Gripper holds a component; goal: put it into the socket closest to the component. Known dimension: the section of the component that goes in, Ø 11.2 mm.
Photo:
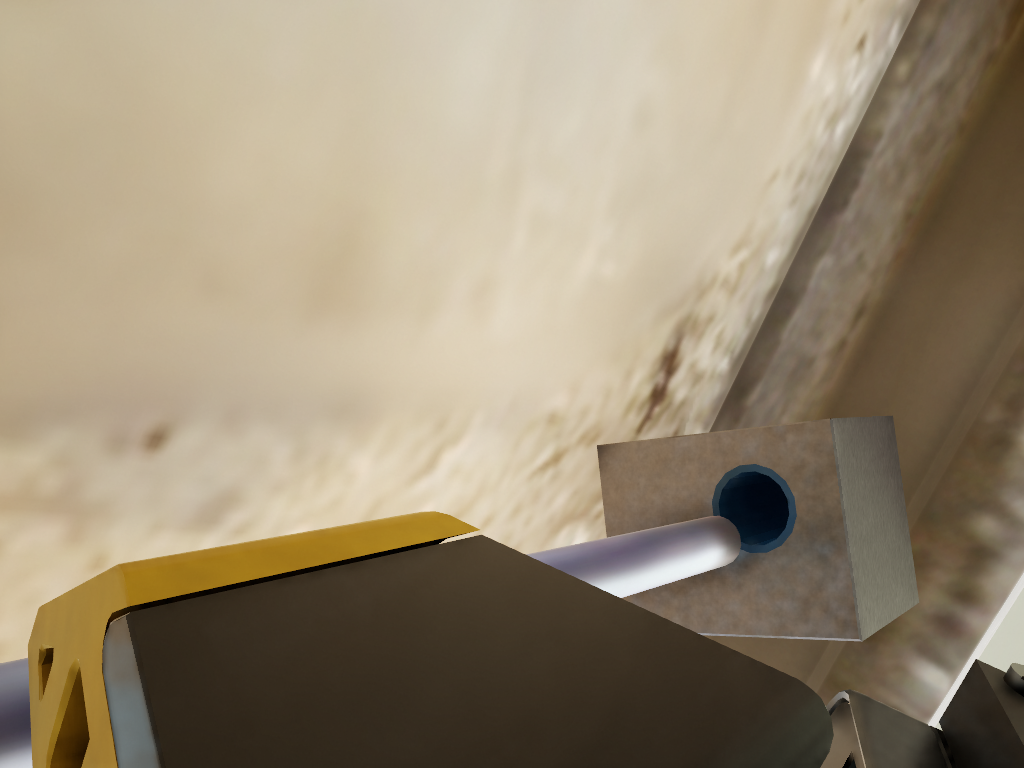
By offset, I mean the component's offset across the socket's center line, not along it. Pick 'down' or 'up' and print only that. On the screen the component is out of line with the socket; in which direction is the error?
down
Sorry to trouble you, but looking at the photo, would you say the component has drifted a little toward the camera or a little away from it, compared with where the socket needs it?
away
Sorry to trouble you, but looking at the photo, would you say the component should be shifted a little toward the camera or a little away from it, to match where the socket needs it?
toward
